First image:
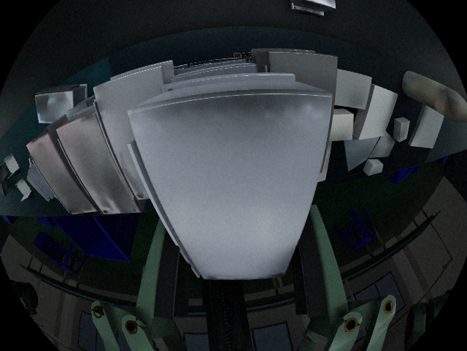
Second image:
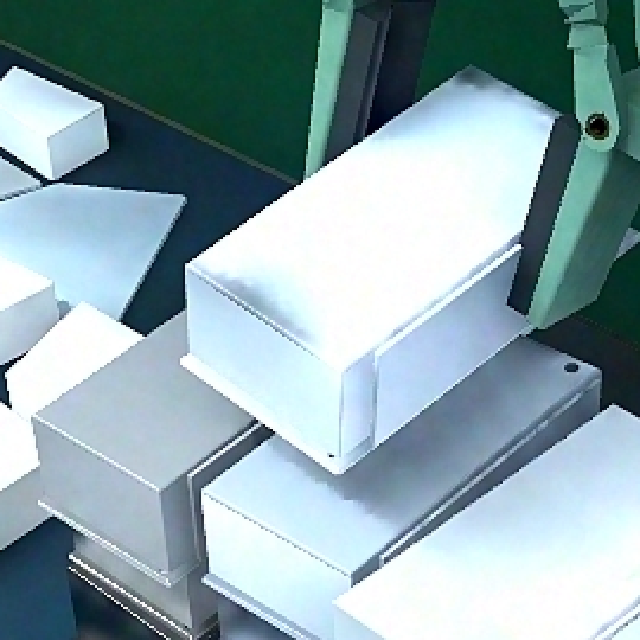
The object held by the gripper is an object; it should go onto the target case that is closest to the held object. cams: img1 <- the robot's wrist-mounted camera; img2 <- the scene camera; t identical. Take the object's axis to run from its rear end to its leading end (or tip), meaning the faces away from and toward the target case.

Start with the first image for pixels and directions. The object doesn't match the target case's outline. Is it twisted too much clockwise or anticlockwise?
clockwise
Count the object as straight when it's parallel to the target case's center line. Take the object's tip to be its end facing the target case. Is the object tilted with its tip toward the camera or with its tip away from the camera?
It's tilted 4° with its tip away from the camera.
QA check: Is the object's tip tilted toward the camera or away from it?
The tip is tilted 4° away from the camera.
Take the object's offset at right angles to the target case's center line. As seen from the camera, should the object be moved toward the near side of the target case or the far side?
near
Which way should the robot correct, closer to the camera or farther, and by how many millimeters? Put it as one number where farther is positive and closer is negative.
-6.5 mm
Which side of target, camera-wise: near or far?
Far.
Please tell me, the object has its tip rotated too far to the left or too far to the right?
Too far to the right.
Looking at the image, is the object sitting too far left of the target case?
No
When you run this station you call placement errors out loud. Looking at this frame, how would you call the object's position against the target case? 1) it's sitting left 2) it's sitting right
2
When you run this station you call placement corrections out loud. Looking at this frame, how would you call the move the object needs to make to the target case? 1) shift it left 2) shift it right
1
